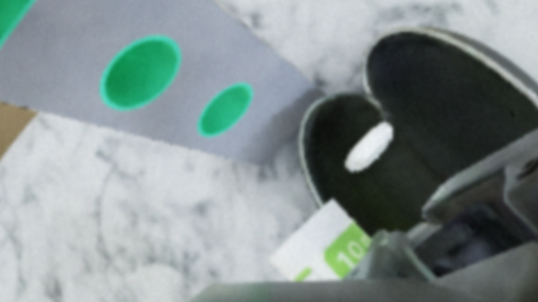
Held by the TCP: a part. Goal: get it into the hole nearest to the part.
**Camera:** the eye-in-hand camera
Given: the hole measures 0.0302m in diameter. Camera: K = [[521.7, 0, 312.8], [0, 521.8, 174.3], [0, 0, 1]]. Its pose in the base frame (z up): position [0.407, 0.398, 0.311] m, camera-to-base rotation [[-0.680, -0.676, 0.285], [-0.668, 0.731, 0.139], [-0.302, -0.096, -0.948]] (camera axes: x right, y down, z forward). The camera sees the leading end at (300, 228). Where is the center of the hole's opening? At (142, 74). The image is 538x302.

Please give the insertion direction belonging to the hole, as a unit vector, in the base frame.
[1.00, 0.00, 0.00]

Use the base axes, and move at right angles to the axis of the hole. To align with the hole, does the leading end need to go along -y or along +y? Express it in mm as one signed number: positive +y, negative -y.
+2.4

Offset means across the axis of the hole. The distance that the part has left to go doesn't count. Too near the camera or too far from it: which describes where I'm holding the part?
Too far from it.

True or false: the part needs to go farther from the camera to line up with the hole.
False

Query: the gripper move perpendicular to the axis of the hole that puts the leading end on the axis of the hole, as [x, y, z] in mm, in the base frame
[0.0, 2.4, 2.9]

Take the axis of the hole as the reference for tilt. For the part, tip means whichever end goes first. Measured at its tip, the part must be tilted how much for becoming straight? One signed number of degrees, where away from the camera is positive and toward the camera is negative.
+12°

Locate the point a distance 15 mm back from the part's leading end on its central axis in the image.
(332, 262)

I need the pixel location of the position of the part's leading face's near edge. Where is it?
(300, 227)

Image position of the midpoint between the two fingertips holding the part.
(362, 289)

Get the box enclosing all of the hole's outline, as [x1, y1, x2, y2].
[104, 40, 176, 106]

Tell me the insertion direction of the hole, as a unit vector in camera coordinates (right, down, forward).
[-0.68, -0.68, 0.28]

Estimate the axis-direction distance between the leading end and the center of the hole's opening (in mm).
82.8 mm

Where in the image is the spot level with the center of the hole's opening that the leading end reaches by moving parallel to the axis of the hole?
(151, 71)

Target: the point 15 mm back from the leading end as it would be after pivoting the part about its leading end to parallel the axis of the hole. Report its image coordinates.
(332, 261)
